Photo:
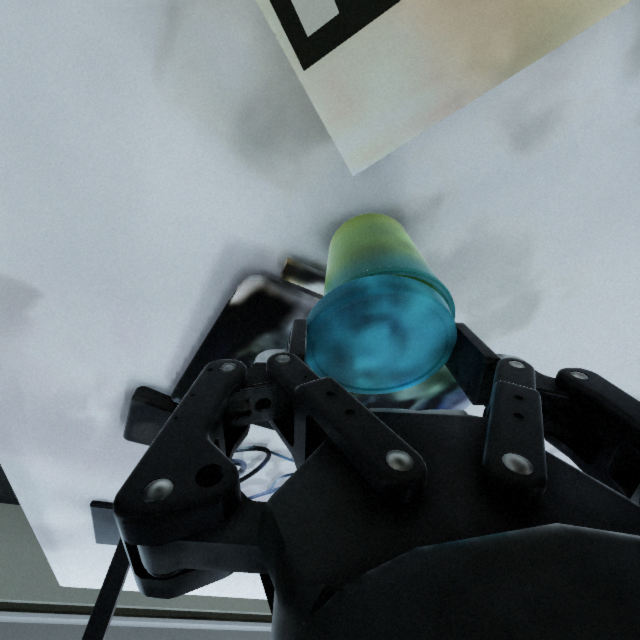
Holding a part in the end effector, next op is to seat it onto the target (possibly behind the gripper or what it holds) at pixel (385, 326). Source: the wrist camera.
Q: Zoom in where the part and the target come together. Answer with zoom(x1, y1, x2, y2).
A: zoom(220, 200, 520, 500)
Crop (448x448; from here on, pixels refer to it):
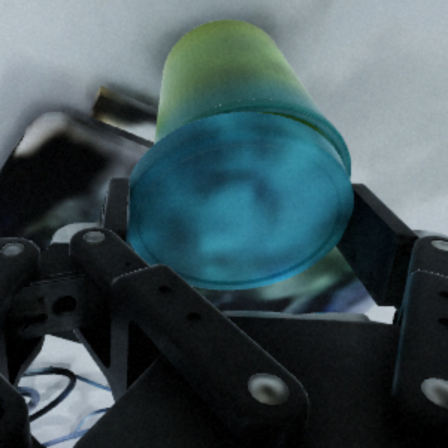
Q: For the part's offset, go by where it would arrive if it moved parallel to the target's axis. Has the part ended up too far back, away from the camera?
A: Yes
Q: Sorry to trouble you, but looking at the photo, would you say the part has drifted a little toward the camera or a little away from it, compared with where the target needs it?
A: away
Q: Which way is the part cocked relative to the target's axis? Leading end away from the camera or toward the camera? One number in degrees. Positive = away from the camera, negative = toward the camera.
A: 1
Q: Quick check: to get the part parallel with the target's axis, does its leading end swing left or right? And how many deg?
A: 1° left
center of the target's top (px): (247,189)
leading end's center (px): (233,202)
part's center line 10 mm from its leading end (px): (237,224)
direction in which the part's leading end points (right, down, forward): [0.01, -0.66, 0.75]
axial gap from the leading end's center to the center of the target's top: 1.4 mm
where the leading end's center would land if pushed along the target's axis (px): (233,199)
